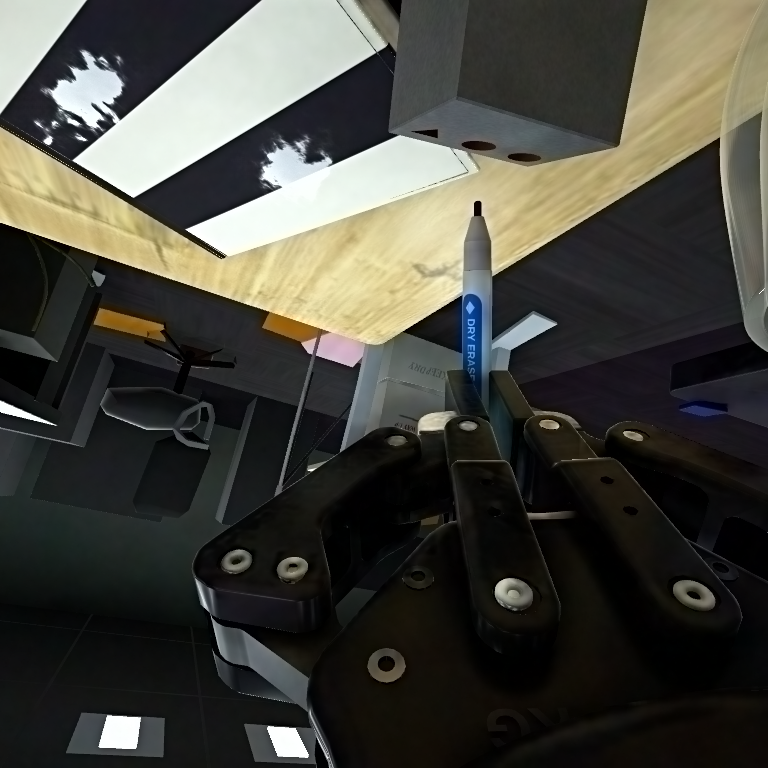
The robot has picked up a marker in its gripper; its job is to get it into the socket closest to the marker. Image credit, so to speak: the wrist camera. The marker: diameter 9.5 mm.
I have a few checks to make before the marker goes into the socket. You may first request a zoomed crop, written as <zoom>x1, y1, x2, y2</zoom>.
<zoom>380, 130, 590, 340</zoom>
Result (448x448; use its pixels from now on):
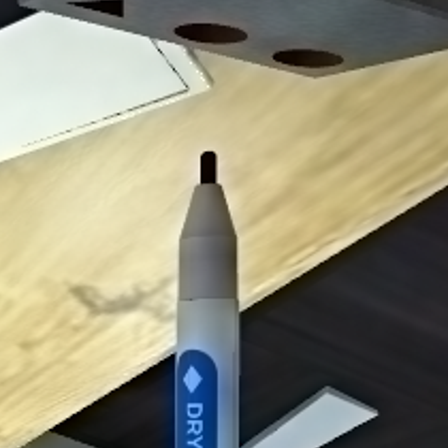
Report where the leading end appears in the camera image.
[208, 151]
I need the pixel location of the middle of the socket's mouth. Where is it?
[210, 33]
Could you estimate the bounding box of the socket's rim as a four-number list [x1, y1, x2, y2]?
[174, 23, 247, 43]
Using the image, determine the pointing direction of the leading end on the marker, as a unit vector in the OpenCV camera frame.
[-0.02, -0.99, -0.12]
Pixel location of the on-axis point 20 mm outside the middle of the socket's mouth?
[190, 178]
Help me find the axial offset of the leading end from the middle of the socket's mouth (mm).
15.6
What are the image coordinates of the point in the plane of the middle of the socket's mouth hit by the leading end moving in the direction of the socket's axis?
[224, 39]
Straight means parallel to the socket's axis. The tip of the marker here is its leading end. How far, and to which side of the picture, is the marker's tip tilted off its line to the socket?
8° to the left
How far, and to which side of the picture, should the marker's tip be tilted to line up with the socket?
8° to the right
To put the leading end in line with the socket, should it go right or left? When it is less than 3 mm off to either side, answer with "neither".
neither
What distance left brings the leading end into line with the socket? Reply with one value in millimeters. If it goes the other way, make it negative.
2.1
